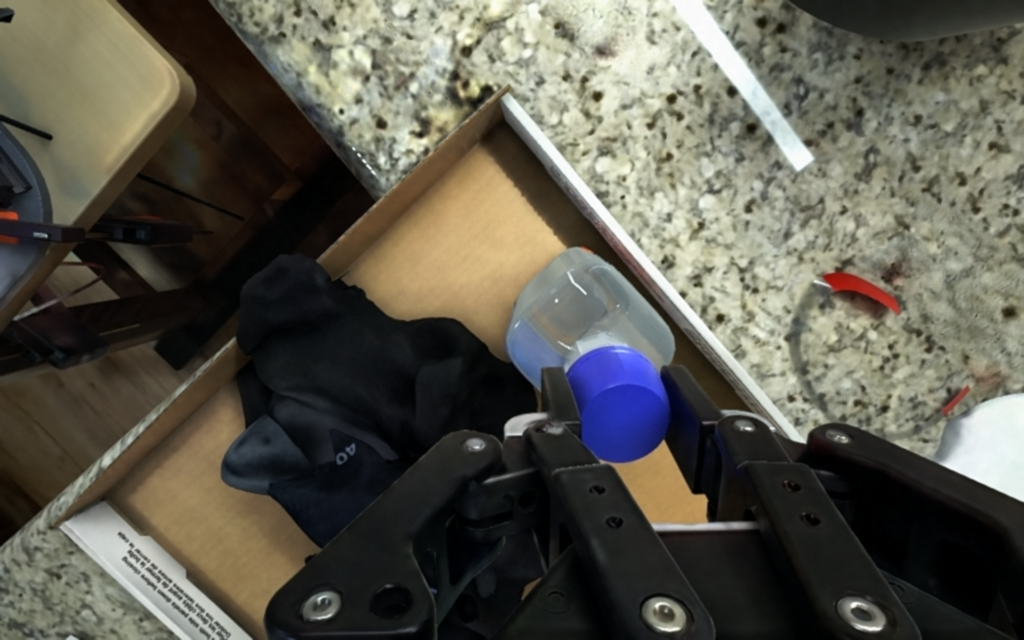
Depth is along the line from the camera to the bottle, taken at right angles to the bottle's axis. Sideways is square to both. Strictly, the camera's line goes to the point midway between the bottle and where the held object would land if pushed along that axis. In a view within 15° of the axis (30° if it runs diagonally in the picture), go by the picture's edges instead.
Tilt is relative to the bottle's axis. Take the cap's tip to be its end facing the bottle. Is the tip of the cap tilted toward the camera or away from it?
toward

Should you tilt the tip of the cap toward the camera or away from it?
away
